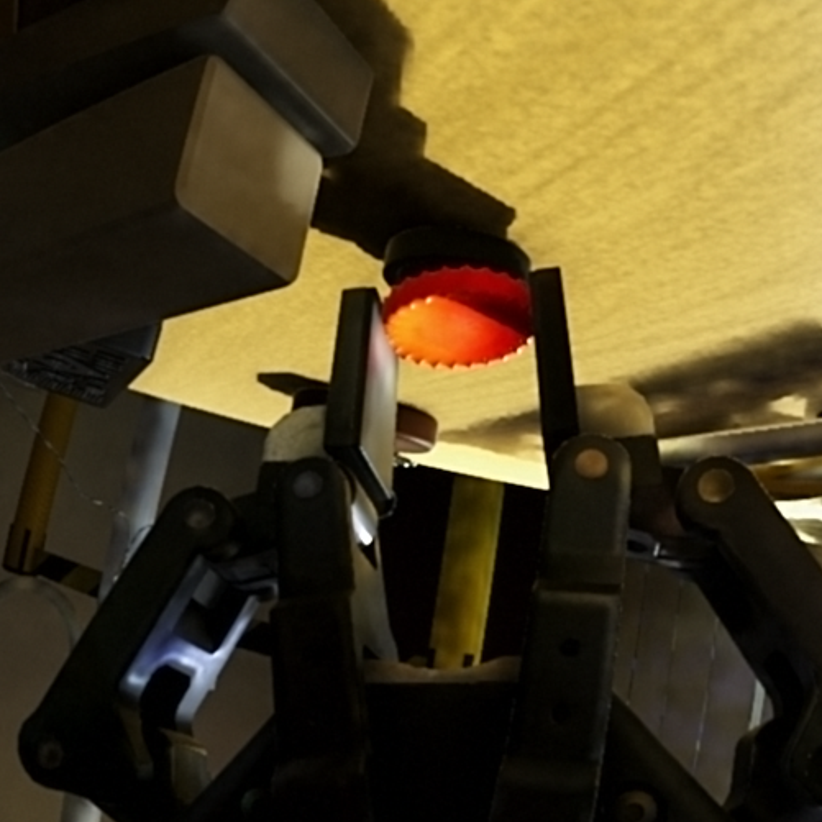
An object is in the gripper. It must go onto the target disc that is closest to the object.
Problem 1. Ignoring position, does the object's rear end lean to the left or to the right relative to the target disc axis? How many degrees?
9° right

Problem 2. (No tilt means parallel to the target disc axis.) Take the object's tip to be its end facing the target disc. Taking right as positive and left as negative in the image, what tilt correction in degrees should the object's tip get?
9°

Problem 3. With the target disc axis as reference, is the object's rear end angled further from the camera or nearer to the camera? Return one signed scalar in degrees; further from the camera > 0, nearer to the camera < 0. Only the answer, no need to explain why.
-12

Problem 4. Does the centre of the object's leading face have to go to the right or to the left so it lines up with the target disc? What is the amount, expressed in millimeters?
1.2 mm left

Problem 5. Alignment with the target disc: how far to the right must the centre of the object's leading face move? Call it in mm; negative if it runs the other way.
-1.2

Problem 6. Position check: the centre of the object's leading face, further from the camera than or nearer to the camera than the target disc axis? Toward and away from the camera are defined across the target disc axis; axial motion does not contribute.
Nearer

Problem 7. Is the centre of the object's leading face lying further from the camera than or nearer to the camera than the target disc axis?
Nearer
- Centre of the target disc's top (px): (455, 286)
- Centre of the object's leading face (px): (458, 307)
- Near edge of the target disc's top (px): (459, 256)
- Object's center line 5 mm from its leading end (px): (459, 328)
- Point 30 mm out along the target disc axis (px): (435, 423)
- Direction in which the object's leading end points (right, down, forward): [0.01, -0.81, 0.58]
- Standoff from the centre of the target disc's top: 6.2 mm
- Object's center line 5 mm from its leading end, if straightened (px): (455, 330)
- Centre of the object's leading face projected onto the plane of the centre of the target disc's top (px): (462, 280)
